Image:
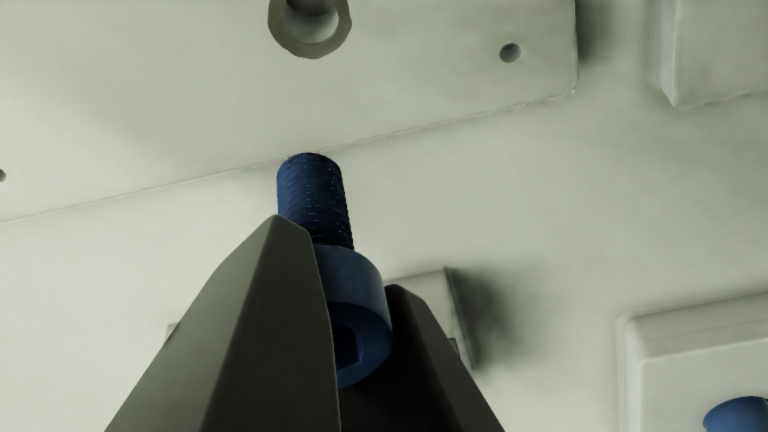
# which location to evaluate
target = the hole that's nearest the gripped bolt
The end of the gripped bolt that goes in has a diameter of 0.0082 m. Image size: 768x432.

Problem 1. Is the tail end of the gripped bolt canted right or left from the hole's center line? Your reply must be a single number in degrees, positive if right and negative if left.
5

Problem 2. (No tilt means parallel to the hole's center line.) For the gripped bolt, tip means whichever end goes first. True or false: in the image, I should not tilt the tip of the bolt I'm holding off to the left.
True

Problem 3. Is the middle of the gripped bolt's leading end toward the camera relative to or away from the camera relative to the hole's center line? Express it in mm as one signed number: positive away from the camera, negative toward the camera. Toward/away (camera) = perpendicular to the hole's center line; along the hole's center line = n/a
7

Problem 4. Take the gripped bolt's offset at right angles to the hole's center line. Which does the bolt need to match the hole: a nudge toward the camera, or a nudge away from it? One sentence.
It needs a nudge toward the camera.

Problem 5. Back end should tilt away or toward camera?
away

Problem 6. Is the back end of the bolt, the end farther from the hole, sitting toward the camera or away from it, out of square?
Toward the camera

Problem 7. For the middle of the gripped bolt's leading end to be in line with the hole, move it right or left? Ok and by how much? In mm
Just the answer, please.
left, 1 mm
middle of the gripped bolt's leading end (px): (309, 177)
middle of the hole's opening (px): (309, 19)
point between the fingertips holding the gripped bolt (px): (304, 279)
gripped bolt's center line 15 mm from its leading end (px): (317, 256)
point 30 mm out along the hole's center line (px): (301, 134)
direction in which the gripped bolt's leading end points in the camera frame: [-0.14, -0.62, 0.77]
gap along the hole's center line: 30 mm
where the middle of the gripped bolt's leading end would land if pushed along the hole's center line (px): (315, 59)
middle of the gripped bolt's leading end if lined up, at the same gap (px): (301, 133)
